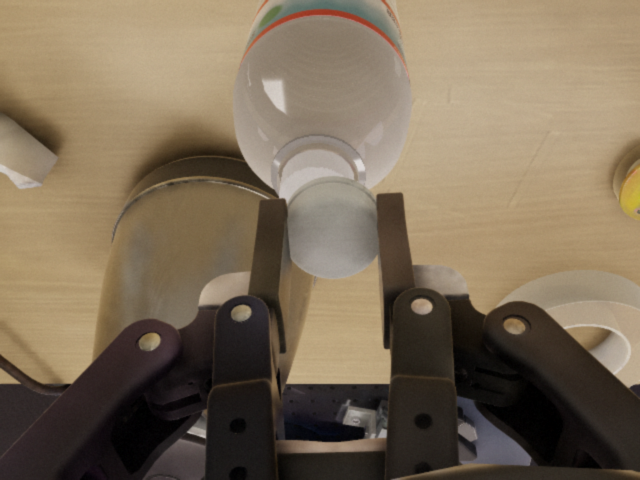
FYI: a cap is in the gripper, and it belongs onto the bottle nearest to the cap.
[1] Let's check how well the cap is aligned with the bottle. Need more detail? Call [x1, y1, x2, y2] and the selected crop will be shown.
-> [240, 120, 440, 320]
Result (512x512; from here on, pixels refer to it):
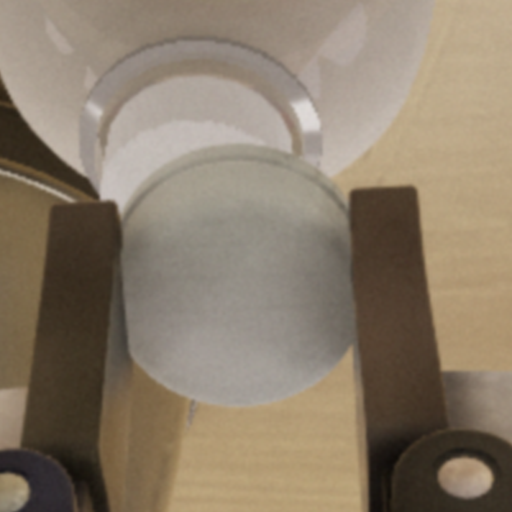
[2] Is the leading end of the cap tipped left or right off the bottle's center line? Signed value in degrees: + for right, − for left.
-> 0
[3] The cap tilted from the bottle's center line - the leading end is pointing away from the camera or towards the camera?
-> Away
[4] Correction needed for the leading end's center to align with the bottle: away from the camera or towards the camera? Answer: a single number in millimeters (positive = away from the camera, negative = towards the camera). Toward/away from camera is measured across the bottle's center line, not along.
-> -2.8
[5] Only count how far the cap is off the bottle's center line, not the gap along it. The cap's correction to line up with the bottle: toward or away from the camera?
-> Toward
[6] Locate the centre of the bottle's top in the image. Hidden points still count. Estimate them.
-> (196, 201)
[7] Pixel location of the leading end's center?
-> (237, 254)
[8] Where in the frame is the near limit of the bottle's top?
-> (199, 120)
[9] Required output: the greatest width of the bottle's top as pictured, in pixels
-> 193 px
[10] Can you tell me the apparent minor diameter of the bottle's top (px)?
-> 152 px
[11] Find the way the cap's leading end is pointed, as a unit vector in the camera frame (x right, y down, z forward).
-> [0.02, -0.54, 0.84]
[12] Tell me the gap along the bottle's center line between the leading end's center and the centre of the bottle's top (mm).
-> 5.8 mm
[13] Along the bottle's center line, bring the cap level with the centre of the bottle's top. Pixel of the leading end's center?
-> (238, 222)
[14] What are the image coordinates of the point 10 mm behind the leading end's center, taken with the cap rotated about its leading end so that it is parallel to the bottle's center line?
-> (236, 313)
